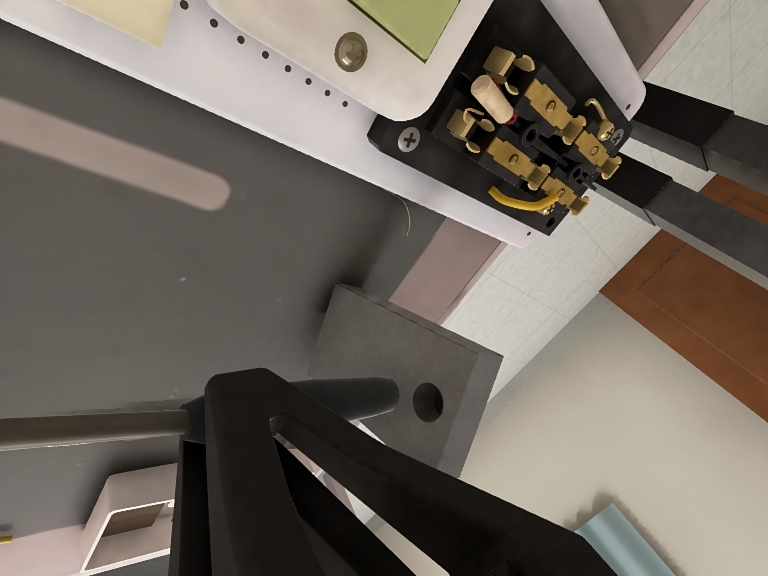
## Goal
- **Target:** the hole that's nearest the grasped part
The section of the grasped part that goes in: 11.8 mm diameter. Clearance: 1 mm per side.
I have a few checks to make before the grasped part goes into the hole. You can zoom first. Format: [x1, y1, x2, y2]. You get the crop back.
[320, 320, 510, 510]
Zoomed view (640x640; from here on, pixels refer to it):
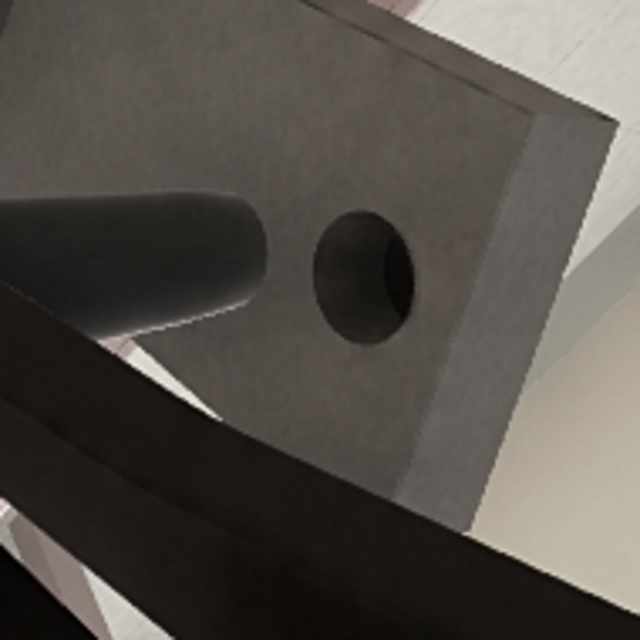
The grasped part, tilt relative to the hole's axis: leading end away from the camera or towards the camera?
Away
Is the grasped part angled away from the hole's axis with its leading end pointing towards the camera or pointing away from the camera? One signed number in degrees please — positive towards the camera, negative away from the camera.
-3
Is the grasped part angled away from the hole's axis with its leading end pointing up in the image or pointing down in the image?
Up
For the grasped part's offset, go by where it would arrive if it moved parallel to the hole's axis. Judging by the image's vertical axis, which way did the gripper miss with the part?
Up
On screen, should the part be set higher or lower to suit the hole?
lower
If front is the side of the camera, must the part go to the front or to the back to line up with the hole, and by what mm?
To the back, 1.9 mm.
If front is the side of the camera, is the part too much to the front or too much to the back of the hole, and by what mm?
Too much to the front, 1.9 mm.
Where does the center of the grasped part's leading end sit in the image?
(237, 248)
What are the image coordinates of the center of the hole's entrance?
(361, 277)
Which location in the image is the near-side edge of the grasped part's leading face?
(276, 245)
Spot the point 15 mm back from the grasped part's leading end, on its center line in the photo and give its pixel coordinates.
(126, 261)
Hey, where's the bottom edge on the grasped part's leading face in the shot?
(241, 300)
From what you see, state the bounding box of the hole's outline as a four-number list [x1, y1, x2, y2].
[312, 209, 414, 345]
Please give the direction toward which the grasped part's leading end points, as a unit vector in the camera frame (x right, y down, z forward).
[0.66, 0.12, 0.74]
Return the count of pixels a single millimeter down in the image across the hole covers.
9.8
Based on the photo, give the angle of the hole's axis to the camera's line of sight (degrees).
39
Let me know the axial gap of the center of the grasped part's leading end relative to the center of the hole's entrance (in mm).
20.8
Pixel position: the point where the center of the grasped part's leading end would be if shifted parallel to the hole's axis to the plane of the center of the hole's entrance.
(373, 243)
